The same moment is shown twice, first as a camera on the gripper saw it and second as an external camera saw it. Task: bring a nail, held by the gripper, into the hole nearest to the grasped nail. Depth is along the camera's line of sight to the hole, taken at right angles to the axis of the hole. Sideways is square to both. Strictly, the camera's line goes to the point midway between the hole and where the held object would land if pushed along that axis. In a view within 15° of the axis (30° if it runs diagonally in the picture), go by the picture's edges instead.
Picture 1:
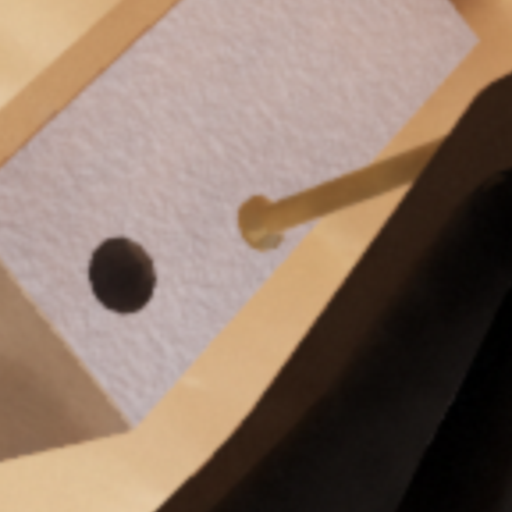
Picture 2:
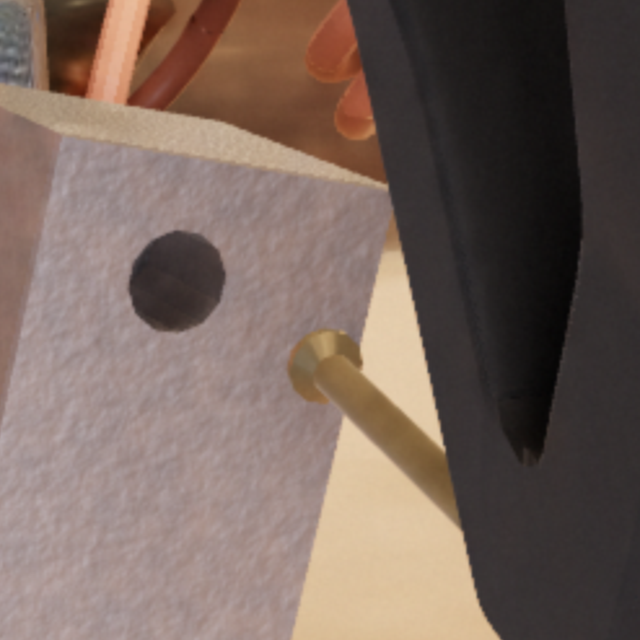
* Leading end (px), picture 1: (254, 226)
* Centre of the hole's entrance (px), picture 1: (122, 275)
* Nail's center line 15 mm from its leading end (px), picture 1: (377, 178)
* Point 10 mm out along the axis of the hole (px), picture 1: (178, 255)
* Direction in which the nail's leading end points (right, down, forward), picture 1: [-0.64, 0.36, 0.68]
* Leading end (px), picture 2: (319, 360)
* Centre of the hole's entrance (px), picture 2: (177, 282)
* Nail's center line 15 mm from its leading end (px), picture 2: (416, 455)
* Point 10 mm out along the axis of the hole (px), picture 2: (237, 314)
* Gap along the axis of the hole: 22.0 mm
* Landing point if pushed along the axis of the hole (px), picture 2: (177, 285)
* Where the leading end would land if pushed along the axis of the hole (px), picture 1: (123, 272)
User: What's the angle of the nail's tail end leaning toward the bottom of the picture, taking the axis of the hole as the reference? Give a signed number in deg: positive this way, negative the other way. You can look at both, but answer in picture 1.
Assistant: -1
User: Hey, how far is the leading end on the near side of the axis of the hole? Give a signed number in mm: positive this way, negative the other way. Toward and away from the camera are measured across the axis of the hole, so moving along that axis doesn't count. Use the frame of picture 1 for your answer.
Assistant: -0.2
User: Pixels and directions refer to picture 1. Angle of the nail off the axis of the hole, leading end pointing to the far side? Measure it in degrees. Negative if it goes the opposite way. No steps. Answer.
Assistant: -8
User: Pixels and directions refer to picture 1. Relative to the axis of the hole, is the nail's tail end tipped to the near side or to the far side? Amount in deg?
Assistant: Far side, 8 degrees
